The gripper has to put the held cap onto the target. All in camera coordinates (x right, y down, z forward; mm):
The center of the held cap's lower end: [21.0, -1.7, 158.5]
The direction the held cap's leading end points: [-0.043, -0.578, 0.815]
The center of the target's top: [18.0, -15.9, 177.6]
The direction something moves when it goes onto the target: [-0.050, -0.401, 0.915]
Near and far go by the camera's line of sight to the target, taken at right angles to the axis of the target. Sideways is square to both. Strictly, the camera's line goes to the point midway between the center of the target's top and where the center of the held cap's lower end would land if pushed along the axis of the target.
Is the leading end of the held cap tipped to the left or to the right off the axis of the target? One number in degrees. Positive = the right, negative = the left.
+5
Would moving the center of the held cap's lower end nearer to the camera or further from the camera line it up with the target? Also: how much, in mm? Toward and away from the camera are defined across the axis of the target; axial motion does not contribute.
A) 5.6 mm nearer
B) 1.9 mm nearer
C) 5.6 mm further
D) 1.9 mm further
A
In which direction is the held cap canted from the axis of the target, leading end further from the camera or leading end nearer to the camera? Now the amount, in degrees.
nearer, 10°
